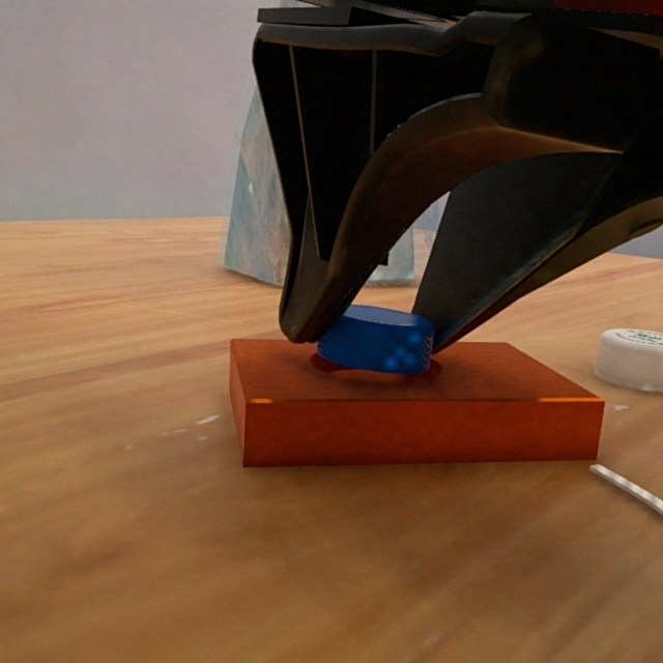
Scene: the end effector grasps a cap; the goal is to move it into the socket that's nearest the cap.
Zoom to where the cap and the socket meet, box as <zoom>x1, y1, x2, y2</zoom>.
<zoom>240, 200, 530, 490</zoom>
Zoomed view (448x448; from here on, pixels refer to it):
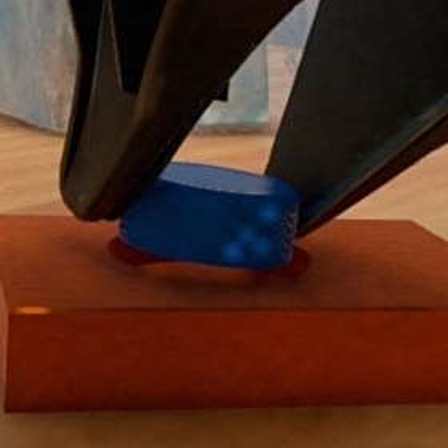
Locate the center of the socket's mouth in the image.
[209, 251]
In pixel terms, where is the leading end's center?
[203, 244]
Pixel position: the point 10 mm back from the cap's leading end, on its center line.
[212, 188]
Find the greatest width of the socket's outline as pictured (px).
205
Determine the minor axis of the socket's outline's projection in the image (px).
54
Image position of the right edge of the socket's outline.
[312, 259]
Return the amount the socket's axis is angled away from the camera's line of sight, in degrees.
75
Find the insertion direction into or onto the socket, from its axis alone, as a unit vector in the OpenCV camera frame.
[-0.06, 0.97, 0.22]
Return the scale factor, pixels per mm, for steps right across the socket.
5.7
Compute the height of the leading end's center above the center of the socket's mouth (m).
0.0021
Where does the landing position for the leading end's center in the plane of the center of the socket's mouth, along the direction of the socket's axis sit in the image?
[203, 256]
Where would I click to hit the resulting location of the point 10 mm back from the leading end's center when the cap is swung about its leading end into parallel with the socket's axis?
[208, 188]
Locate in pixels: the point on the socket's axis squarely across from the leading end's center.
[210, 239]
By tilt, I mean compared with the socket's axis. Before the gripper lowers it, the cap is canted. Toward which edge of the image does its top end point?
Right
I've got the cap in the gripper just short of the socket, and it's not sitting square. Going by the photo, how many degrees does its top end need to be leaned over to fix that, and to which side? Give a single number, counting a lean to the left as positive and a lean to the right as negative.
4°
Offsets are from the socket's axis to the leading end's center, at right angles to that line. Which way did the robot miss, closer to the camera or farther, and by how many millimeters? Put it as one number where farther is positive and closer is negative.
-3.5 mm
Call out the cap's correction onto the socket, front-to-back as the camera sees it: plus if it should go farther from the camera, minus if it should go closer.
+3.5 mm
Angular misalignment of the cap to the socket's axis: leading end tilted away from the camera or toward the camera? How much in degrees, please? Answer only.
2° toward
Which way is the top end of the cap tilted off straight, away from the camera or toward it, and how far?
Away from the camera, 2 degrees
